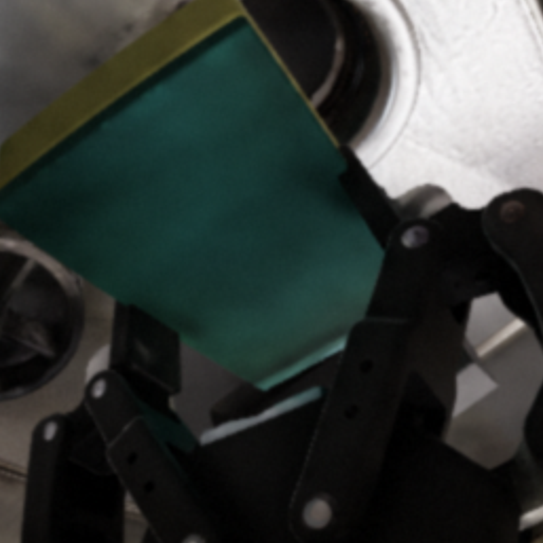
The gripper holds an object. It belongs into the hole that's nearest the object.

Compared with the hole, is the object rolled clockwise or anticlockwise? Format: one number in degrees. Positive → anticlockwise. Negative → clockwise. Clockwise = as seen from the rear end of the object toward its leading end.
-4
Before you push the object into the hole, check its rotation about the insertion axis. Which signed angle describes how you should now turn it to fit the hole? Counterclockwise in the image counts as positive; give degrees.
+4°
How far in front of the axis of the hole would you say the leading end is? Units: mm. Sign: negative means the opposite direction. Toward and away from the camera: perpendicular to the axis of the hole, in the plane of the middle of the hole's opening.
9.2
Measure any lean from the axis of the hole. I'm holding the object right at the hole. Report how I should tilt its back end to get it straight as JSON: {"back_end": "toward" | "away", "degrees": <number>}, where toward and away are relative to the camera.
{"back_end": "away", "degrees": 7}
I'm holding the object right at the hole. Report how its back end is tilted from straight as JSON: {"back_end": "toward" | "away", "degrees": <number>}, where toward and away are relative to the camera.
{"back_end": "toward", "degrees": 7}
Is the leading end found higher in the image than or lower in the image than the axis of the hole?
higher
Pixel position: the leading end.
[335, 319]
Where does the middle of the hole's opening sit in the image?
[284, 388]
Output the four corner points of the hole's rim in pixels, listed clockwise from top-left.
[208, 408], [345, 308], [373, 362], [224, 462]
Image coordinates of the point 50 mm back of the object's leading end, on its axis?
[269, 255]
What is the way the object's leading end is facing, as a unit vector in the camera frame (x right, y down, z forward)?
[0.45, 0.52, 0.73]
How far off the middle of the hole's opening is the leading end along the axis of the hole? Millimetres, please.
6.4 mm
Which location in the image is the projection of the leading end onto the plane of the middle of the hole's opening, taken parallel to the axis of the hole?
[344, 326]
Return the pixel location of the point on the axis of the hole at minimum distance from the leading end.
[274, 383]
